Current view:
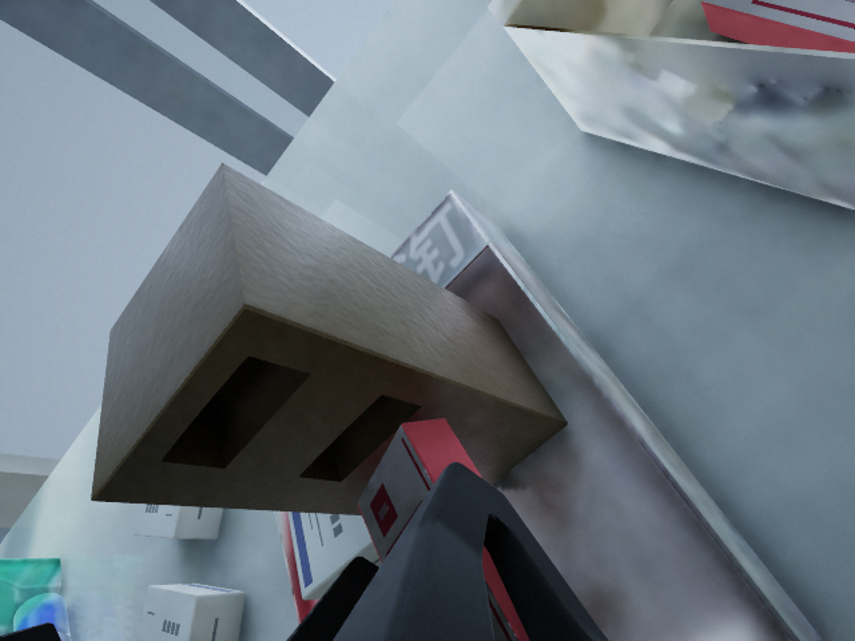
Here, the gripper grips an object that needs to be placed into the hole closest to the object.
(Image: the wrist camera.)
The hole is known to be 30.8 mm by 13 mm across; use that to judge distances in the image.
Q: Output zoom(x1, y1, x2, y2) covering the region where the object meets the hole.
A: zoom(200, 280, 530, 610)
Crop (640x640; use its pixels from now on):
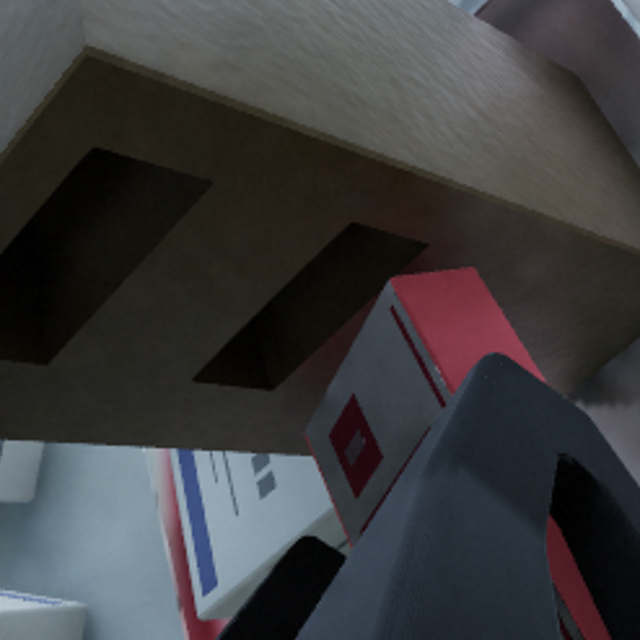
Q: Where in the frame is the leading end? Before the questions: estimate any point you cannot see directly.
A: (385, 352)
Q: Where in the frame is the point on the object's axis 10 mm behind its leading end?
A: (420, 422)
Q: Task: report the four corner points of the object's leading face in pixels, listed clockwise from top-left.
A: (390, 275), (473, 265), (381, 415), (302, 433)
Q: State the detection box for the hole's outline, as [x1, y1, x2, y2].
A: [187, 221, 430, 390]
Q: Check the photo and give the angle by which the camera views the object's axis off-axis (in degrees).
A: 63 degrees
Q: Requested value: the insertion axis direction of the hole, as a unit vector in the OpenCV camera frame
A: [-0.35, -0.67, 0.65]
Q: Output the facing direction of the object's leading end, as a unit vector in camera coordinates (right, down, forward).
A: [-0.45, -0.63, 0.63]
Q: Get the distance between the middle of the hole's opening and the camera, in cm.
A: 11.5 cm
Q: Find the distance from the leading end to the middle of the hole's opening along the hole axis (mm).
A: 4.2 mm
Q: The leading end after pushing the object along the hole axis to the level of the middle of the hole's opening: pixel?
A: (374, 323)
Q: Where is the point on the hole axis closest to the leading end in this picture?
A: (317, 343)
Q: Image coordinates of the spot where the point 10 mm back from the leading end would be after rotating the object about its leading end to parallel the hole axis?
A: (412, 426)
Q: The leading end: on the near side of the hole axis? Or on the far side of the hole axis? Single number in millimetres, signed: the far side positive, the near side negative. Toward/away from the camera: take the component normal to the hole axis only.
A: 7.9
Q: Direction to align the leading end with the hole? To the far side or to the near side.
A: near side
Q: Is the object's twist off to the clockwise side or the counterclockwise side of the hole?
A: counterclockwise
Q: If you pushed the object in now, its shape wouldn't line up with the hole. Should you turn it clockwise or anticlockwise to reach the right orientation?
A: Turn it clockwise.
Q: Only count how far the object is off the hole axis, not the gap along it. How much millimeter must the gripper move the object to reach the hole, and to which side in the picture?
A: 7.2 mm to the left
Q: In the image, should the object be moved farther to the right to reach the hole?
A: No
